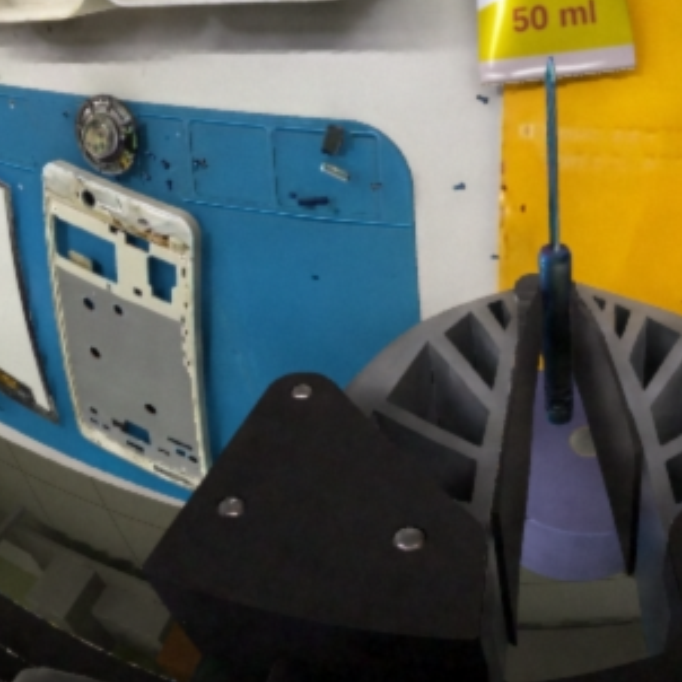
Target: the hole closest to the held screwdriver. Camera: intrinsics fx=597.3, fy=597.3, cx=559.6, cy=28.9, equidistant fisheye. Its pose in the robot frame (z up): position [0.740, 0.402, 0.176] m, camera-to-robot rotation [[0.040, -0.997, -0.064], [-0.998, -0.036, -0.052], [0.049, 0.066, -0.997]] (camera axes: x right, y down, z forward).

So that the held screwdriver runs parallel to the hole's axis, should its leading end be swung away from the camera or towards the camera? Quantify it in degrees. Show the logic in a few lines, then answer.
If it were straight, the held screwdriver would be seen about 33° from end-on
It's seen about 43° from end-on
Its back end leans 43 - 33 = 10° away from the camera, so its leading end points towards the camera
Answer: 10 degrees away
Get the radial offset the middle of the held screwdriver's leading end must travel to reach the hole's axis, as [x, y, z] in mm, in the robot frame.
[-0.5, -6.9, 1.7]
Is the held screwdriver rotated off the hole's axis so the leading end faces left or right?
right
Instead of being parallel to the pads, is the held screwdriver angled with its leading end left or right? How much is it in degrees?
0 degrees
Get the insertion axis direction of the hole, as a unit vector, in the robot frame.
[-0.96, 0.00, -0.29]
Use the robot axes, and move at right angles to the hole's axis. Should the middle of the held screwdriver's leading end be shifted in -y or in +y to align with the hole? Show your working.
Move right ≈ 7.1 mm, along [-0.05, -0.99, 0.16]
Move away from the camera ≈ -0.6 mm, along [0.28, -0.16, -0.95]
y: 7.1 × -0.99 + -0.6 × -0.16 = -6.9 mm
Answer: -y
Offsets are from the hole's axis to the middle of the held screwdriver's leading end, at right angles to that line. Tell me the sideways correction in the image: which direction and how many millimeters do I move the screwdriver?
Right, 7.1 mm
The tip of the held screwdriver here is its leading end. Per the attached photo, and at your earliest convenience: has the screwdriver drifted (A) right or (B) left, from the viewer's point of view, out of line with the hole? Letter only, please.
B
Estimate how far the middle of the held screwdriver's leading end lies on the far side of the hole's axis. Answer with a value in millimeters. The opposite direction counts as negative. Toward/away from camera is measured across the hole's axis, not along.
0.6
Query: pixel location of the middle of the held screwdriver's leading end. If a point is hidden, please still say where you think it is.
(559, 416)
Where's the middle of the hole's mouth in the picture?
(588, 441)
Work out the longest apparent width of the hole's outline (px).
33
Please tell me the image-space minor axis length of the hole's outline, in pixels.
26
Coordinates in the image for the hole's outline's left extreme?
(571, 439)
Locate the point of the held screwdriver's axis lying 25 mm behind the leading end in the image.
(556, 333)
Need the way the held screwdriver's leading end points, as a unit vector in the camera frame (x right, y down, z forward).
[0.02, 0.98, 0.17]
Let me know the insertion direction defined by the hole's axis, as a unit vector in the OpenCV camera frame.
[-0.05, 0.94, 0.35]
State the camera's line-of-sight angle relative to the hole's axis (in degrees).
31
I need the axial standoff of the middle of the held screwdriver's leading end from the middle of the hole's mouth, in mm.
8.5
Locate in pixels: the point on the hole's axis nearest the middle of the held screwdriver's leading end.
(591, 422)
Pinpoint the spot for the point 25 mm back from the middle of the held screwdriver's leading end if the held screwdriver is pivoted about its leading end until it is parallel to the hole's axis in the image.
(566, 349)
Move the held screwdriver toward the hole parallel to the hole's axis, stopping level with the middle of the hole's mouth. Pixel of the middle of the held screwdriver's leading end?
(557, 435)
